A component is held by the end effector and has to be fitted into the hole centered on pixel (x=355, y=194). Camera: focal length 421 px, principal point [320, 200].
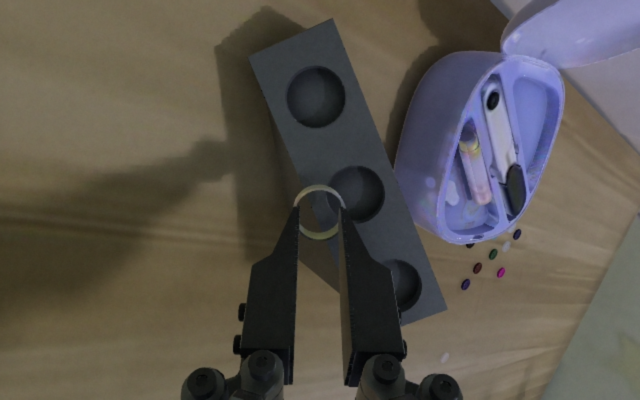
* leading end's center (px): [318, 209]
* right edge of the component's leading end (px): [344, 209]
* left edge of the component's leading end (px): [293, 210]
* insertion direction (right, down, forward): [0.04, -0.15, 0.99]
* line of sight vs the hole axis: 9 deg
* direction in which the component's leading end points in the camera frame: [-0.04, -0.14, 0.99]

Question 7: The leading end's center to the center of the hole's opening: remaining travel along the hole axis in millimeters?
Hard to tell when looking along the axis: about 0 to 12 mm. A side view would settle it.
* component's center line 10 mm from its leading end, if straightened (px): [317, 214]
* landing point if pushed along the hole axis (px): [319, 205]

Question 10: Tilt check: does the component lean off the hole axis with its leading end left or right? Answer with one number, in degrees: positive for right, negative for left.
-5

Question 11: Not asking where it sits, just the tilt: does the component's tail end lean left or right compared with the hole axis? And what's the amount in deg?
5 deg right

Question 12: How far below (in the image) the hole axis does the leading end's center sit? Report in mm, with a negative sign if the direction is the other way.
4.5

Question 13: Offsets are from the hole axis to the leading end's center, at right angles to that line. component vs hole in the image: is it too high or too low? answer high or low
low
